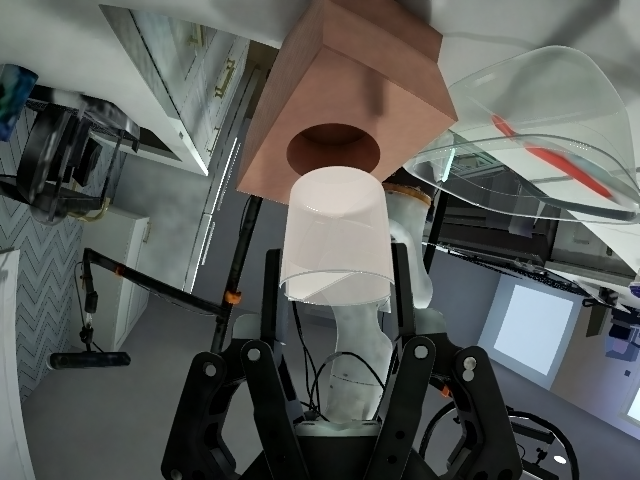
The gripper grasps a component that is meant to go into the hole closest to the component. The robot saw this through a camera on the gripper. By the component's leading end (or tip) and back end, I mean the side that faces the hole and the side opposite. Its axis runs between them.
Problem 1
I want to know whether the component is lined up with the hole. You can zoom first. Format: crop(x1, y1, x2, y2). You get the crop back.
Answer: crop(220, 90, 510, 380)
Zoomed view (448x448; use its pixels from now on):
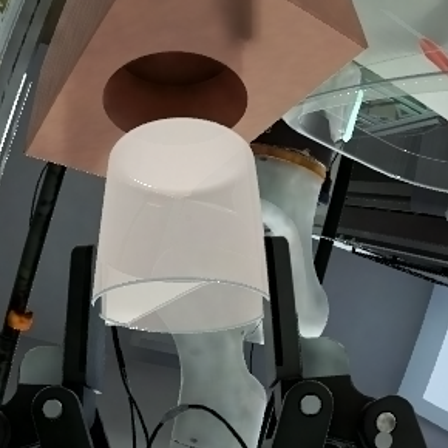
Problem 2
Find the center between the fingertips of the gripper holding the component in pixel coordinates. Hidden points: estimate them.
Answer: (180, 246)
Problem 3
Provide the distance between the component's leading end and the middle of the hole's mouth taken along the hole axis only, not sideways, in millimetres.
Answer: 19.5 mm
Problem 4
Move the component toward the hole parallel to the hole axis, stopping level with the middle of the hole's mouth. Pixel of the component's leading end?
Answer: (181, 109)
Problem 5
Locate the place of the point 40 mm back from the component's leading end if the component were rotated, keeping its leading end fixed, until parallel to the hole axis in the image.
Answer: (181, 282)
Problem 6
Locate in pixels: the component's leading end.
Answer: (181, 158)
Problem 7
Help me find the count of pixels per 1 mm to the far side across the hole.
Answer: 2.0
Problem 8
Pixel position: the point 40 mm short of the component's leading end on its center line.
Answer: (181, 282)
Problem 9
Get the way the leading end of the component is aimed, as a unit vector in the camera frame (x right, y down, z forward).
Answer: [0.02, -0.90, 0.43]
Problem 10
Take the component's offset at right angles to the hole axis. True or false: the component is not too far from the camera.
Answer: False
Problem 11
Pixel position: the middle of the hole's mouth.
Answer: (175, 103)
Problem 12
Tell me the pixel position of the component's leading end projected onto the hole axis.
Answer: (174, 152)
